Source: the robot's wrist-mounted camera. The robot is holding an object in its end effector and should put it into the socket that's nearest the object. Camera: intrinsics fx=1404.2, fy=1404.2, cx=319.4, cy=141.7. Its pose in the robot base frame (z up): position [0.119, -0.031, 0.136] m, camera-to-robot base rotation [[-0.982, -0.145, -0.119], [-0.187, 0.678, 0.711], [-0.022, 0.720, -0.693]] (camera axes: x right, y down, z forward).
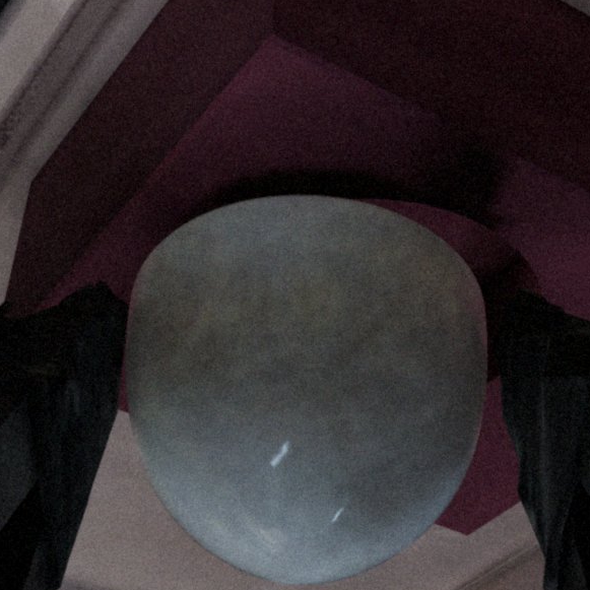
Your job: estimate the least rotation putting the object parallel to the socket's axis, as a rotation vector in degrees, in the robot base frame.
[-2, 0, 0]

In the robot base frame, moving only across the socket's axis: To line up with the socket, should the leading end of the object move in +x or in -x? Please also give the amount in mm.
-x, 9 mm

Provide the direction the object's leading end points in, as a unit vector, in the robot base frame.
[-0.01, 0.04, -1.00]

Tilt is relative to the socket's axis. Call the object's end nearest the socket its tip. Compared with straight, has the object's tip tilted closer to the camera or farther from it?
Farther from the camera.

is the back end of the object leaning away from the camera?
no

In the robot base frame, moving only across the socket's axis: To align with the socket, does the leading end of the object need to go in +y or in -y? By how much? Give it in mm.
+y, 9 mm

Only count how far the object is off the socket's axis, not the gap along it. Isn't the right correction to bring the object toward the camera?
No

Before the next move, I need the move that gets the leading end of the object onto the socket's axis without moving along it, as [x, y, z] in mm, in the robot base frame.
[-8.9, 9.3, 0.0]

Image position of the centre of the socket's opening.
[368, 314]

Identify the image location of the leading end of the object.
[306, 310]

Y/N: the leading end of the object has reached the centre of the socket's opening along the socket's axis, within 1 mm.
No

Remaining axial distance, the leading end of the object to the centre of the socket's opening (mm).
8 mm

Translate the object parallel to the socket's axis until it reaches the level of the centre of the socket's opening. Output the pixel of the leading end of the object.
[308, 255]

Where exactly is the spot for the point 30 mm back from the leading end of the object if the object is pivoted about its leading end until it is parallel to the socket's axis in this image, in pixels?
[297, 565]
